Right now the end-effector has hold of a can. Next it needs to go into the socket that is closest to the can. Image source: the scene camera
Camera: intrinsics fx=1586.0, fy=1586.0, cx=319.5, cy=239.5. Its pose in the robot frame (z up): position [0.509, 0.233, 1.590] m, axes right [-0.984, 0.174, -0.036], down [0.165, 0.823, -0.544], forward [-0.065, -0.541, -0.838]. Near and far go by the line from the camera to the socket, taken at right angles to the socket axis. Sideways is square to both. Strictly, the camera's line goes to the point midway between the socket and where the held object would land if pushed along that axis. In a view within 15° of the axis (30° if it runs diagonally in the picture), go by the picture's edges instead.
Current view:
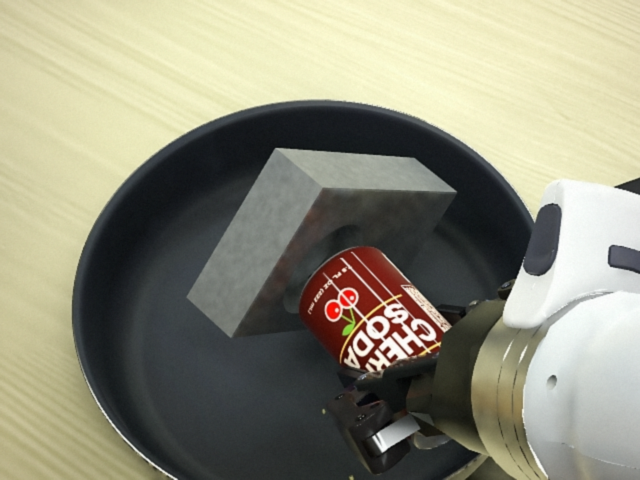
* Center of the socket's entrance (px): [323, 269]
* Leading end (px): [336, 281]
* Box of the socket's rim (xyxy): [283, 224, 363, 313]
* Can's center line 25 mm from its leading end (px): [363, 311]
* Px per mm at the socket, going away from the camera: 0.7
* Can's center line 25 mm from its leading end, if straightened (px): [368, 309]
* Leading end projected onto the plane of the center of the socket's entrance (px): [324, 271]
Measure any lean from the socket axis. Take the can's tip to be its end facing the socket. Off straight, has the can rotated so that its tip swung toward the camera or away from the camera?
Away from the camera
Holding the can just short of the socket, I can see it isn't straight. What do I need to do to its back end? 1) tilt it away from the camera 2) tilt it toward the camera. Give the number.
1
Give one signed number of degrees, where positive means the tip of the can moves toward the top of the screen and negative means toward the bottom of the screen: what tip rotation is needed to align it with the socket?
-6.2
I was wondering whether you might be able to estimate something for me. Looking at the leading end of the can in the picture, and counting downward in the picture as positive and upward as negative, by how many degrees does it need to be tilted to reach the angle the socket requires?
+6.2°
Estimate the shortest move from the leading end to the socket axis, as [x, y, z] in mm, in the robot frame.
[0.5, 0.3, 2.5]
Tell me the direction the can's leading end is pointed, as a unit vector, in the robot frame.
[0.43, -0.90, -0.06]
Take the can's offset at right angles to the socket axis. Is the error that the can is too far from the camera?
Yes
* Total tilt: 8.7°
